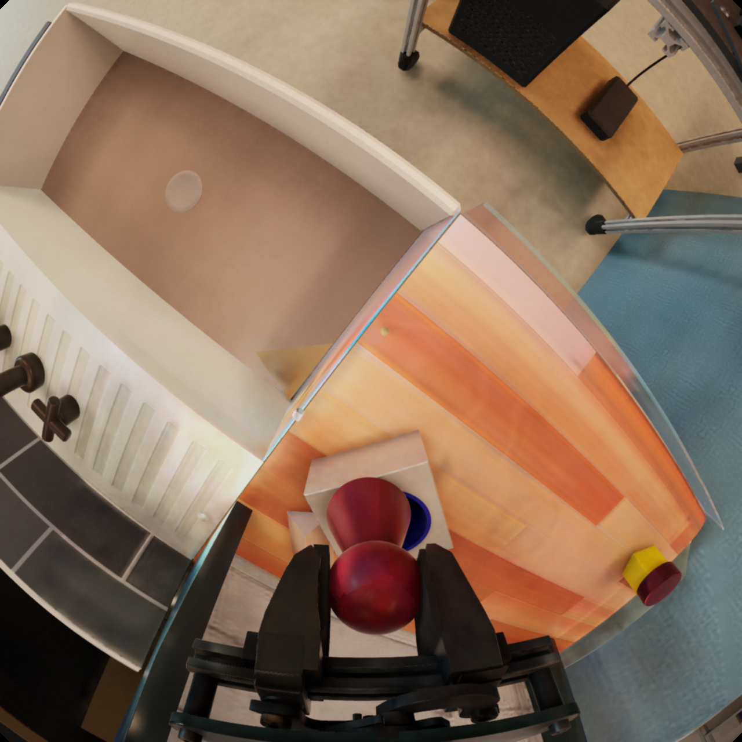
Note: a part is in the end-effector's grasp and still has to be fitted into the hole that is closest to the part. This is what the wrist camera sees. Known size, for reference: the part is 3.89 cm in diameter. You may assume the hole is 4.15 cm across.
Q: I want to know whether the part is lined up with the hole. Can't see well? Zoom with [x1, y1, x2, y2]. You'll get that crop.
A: [190, 400, 520, 730]
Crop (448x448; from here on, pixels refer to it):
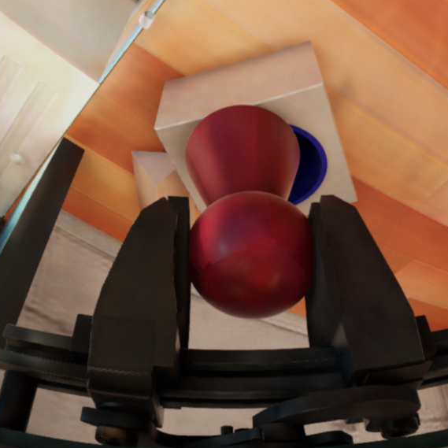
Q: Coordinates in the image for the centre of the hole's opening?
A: (264, 170)
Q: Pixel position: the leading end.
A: (242, 156)
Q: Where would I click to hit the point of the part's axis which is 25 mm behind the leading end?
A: (245, 192)
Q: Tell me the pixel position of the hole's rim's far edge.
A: (266, 208)
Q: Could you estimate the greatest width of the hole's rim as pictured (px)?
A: 114
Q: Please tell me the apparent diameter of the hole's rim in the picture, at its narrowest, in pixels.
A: 82
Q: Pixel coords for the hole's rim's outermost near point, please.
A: (263, 126)
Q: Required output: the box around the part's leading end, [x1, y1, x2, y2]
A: [185, 103, 299, 203]
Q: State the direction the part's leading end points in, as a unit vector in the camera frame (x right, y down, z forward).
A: [-0.04, -0.05, 1.00]
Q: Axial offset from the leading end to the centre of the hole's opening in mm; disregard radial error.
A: 5 mm
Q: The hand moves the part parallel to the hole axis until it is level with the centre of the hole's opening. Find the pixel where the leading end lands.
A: (242, 146)
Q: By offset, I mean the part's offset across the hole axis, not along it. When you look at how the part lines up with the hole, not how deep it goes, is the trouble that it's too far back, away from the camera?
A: No
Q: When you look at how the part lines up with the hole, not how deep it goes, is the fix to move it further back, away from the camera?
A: Yes
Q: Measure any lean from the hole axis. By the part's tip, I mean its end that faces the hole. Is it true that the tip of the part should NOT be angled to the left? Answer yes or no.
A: yes
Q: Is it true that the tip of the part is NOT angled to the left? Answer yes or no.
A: no
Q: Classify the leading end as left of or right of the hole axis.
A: Left
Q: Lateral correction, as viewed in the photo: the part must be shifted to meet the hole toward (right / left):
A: Right
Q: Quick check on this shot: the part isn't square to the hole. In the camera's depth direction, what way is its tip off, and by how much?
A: Away from the camera, 14°
